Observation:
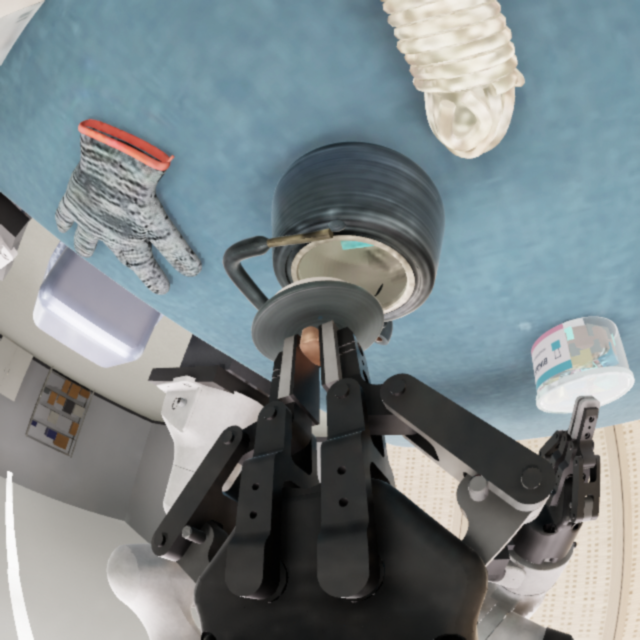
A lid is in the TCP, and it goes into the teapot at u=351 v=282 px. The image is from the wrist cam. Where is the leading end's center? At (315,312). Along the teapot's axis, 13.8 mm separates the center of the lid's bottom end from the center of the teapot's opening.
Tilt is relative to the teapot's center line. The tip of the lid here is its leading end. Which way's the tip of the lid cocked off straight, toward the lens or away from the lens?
Away
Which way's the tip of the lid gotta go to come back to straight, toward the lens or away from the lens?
Toward
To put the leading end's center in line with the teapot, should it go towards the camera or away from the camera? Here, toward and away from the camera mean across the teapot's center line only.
towards
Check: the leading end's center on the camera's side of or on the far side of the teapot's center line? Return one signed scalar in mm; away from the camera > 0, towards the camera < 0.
11.2
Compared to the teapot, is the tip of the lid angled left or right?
Left.
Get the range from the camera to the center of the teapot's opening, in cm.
15.3 cm
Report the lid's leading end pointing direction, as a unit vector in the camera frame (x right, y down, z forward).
[-0.14, -0.77, 0.62]
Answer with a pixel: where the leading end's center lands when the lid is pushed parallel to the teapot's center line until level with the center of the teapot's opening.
(320,290)
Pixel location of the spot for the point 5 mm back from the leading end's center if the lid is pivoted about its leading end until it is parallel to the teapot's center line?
(313,321)
